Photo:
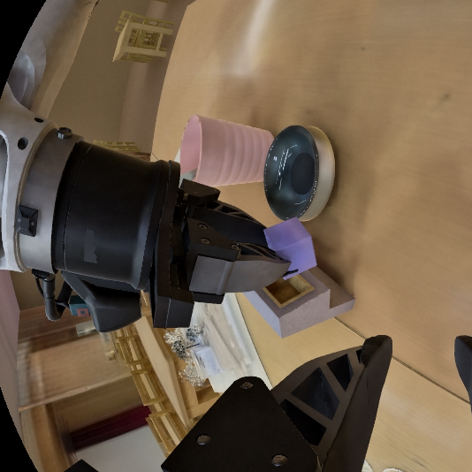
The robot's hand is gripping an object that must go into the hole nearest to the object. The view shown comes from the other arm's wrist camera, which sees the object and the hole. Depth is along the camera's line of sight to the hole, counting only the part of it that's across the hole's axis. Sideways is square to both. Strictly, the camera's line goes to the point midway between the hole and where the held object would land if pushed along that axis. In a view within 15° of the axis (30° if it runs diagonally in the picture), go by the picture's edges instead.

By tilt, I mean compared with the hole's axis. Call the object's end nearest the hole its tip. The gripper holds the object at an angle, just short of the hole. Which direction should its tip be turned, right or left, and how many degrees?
Left, 10 degrees
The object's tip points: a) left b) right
b
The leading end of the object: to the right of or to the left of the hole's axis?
Right
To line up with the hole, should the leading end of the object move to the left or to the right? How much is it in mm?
Left, 8.3 mm
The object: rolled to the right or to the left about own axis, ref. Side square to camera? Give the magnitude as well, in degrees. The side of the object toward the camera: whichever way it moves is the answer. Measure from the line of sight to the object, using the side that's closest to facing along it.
Right, 12°
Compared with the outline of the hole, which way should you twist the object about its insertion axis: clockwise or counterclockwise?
Twist it counterclockwise.
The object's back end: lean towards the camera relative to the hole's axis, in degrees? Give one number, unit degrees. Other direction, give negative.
2
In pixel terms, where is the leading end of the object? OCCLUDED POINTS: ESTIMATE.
[293, 261]
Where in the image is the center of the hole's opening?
[284, 285]
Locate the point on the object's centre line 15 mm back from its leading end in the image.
[290, 247]
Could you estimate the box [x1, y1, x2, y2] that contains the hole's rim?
[260, 268, 310, 304]
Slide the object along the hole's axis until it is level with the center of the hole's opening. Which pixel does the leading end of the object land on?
[294, 287]
